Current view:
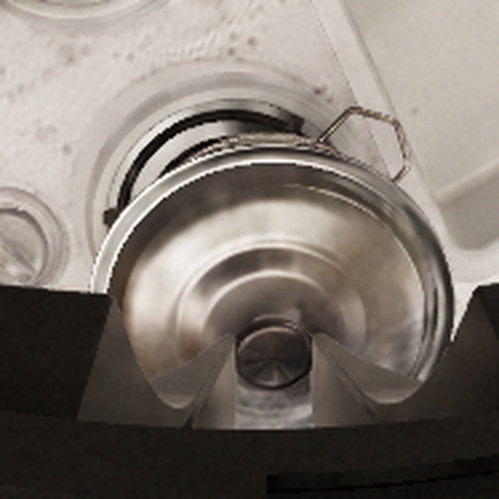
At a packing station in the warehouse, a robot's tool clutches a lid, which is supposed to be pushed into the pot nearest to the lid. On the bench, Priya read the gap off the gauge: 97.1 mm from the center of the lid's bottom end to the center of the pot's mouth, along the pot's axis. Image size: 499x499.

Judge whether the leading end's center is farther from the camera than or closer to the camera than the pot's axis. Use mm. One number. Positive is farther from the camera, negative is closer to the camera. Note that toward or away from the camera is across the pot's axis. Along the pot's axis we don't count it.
-16
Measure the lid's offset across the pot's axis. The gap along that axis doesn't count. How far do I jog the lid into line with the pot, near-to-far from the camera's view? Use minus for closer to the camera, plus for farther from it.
+16 mm
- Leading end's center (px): [272, 320]
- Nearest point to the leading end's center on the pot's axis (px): [295, 371]
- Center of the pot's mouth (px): [266, 258]
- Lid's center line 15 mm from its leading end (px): [273, 346]
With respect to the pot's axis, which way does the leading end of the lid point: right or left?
Right
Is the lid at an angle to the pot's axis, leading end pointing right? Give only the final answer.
Yes
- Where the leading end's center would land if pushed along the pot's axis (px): [251, 222]
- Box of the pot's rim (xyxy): [142, 138, 388, 366]
